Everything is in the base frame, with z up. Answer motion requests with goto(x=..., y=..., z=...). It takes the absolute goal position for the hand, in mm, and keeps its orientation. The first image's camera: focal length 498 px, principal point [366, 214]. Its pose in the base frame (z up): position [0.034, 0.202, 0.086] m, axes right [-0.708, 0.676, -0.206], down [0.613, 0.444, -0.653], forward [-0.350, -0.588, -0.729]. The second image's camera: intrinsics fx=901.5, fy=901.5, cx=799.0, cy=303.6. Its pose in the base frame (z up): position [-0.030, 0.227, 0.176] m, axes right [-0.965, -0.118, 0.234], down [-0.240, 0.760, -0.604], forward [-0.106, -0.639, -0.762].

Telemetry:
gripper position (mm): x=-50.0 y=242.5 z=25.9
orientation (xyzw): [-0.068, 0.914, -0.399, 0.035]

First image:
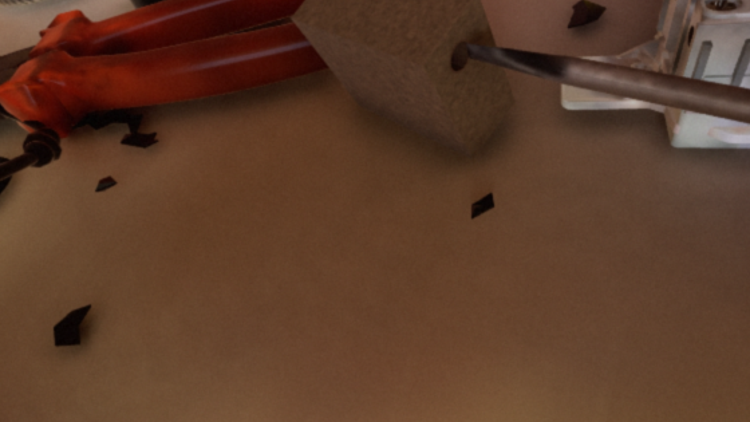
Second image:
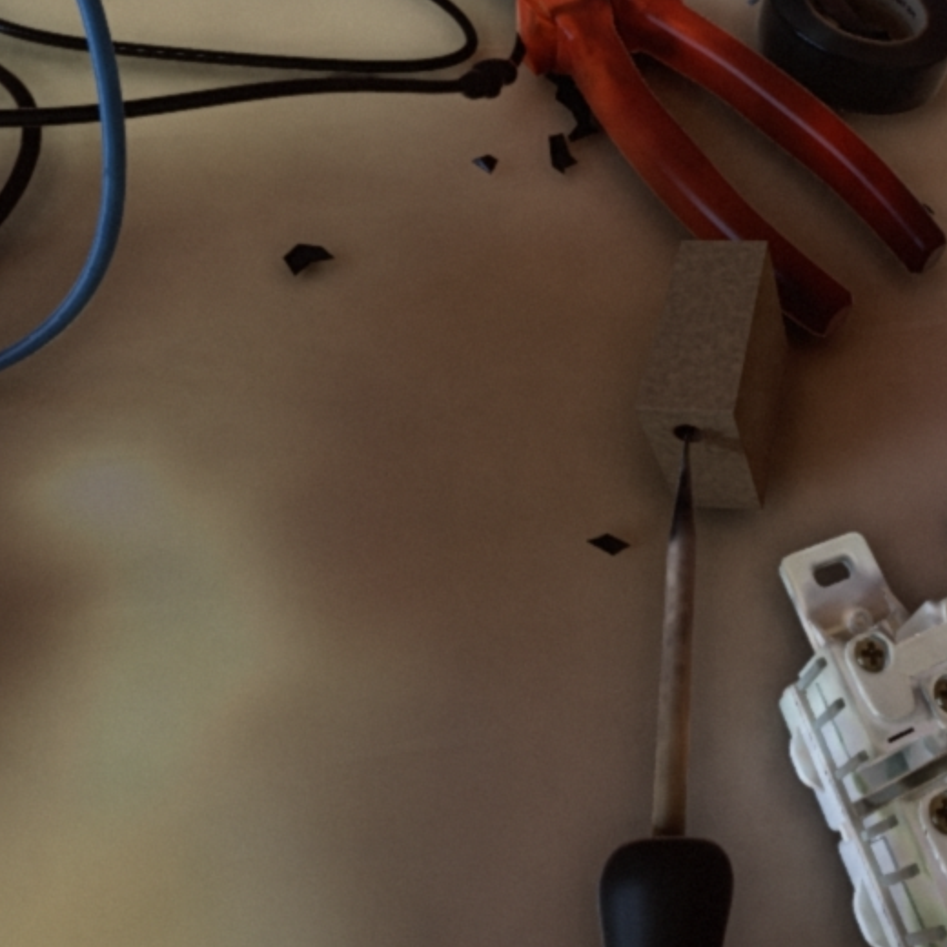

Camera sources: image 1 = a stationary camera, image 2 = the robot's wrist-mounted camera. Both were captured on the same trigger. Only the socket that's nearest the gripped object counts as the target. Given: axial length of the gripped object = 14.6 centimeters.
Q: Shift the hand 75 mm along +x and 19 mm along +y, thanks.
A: goto(x=25.0, y=261.5, z=25.9)
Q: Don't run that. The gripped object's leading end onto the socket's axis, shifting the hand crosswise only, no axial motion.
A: goto(x=-50.2, y=242.5, z=23.9)
